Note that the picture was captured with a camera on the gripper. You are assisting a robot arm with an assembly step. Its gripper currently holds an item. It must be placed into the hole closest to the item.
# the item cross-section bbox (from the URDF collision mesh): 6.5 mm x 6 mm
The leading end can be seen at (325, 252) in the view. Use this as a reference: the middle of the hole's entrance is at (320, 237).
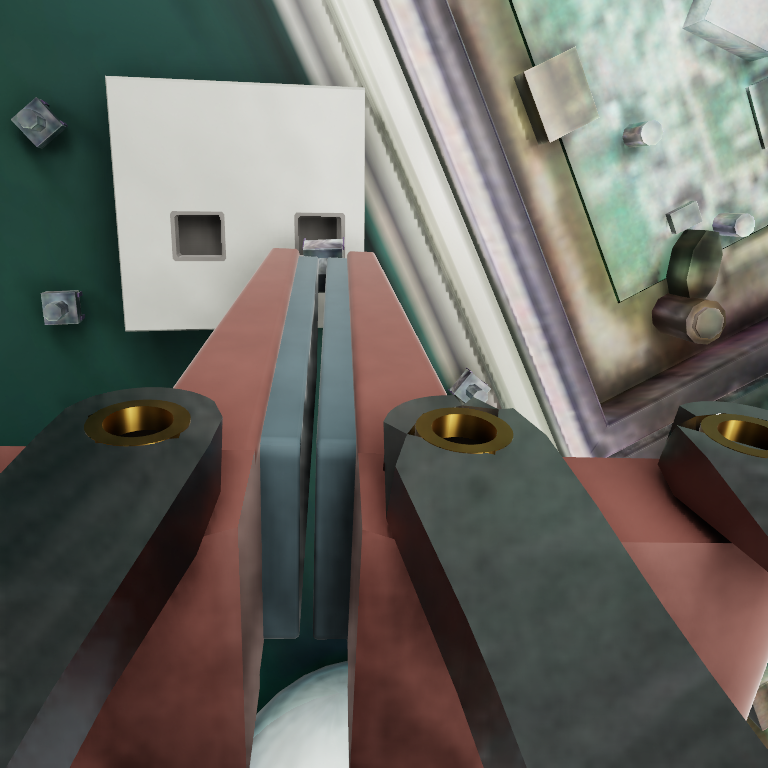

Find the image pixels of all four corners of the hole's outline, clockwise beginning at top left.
(298, 216), (341, 216), (341, 257), (298, 257)
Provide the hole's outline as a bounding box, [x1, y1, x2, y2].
[298, 216, 341, 257]
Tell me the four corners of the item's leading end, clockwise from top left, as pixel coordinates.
(303, 238), (344, 237), (346, 267), (306, 268)
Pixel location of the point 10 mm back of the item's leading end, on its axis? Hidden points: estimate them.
(322, 281)
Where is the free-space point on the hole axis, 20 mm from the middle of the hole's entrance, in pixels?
(334, 242)
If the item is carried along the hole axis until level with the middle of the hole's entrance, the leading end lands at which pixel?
(320, 250)
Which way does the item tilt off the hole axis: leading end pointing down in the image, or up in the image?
Up
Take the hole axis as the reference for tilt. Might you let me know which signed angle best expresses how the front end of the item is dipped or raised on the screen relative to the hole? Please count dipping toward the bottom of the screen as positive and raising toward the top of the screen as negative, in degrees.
-22°
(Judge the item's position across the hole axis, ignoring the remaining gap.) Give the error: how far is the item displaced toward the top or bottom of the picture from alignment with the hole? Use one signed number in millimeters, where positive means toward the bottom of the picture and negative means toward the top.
+2.2 mm
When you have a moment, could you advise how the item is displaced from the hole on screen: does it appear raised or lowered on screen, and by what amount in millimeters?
Lowered, 2.2 mm
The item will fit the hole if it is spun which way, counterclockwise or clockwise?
clockwise
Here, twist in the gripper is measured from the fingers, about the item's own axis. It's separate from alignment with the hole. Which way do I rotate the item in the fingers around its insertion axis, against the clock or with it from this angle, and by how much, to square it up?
With the clock, 5°
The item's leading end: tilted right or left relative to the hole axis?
Right
